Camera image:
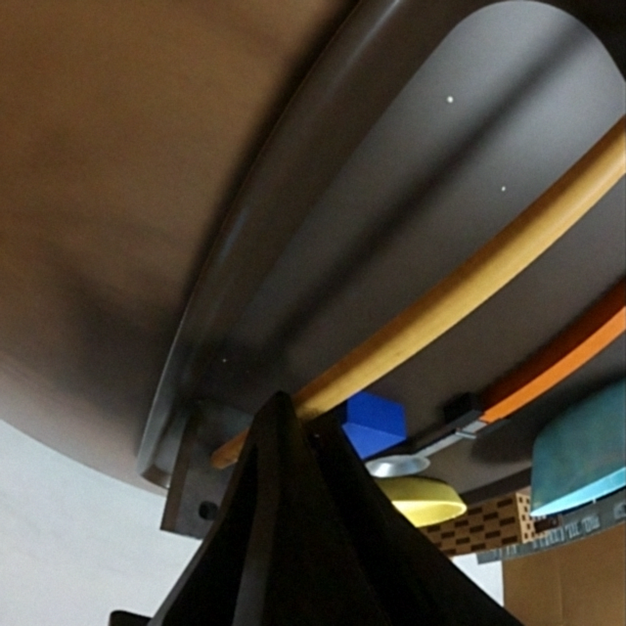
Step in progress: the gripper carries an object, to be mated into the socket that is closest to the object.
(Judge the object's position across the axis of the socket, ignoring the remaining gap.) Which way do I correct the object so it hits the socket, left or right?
right
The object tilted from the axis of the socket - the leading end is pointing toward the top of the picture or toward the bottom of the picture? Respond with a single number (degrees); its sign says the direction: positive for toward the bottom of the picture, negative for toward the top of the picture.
1
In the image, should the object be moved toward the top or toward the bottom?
Top
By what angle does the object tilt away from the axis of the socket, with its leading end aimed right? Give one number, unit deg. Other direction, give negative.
0
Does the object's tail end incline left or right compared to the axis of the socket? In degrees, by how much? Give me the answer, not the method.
0 degrees
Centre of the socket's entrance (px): [219, 454]
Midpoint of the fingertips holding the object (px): [296, 406]
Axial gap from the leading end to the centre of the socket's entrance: 1 mm
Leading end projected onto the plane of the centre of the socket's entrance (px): [217, 461]
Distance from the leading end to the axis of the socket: 3 mm
